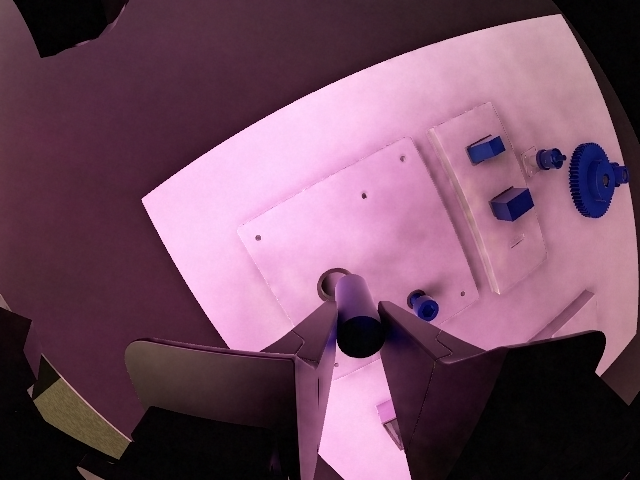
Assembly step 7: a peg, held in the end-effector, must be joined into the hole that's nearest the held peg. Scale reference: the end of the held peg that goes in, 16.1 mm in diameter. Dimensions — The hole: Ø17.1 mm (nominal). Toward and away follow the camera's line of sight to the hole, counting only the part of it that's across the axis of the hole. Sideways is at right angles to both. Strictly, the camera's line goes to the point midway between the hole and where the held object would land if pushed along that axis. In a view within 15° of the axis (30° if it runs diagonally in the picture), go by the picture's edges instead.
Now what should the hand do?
Tilt the peg's tail end 4.3° right, pivoting on its leading end. Move the peg 6.9 mm left and 3.2 mm away from the camera. Then slide it straight in.
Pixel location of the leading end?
(351, 289)
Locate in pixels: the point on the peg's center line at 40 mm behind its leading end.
(359, 326)
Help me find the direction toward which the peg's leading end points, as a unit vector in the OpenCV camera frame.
[0.04, -0.16, 0.99]
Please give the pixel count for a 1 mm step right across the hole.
1.8
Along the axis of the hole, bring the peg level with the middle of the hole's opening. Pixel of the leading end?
(346, 277)
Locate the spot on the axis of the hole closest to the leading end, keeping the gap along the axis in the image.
(340, 300)
